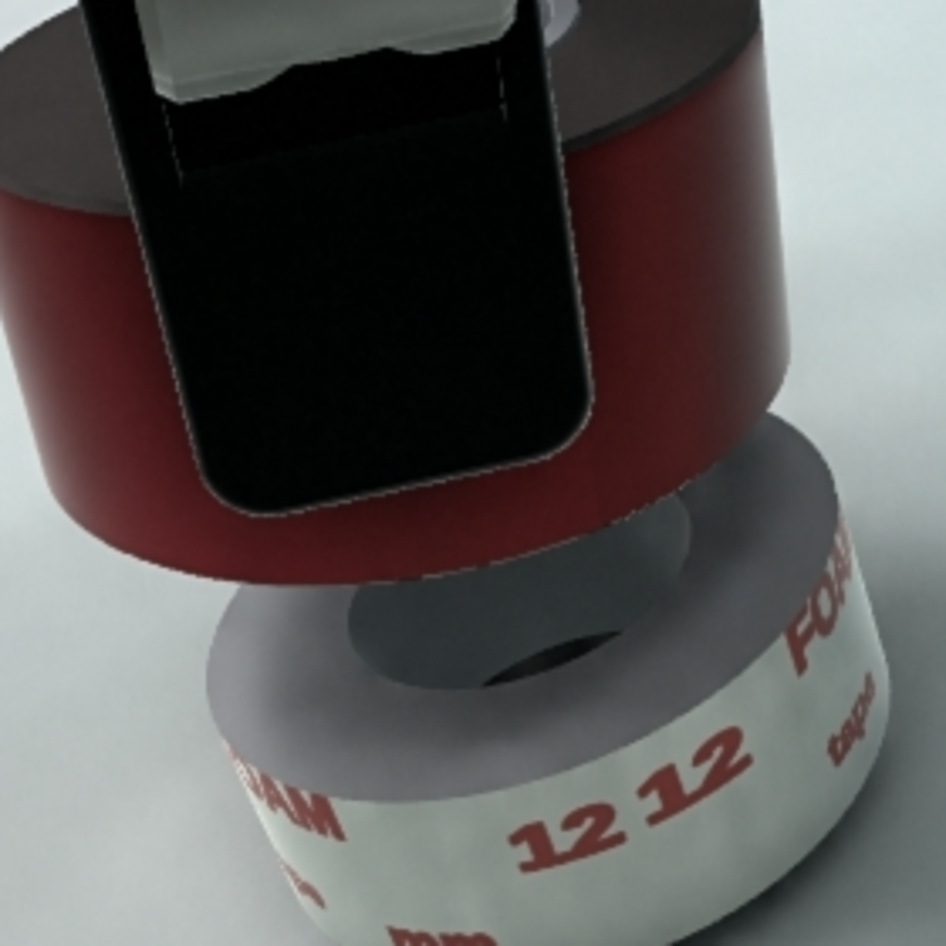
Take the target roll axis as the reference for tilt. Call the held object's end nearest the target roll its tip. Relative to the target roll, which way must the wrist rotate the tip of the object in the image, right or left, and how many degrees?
Right, 9 degrees
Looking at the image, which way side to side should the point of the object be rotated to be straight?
Right
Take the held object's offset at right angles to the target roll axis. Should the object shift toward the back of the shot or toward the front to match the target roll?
Toward the front
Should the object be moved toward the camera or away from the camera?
toward the camera
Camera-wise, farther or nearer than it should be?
Farther
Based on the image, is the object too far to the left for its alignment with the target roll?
Yes
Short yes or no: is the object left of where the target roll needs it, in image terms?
Yes
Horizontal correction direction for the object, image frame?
right
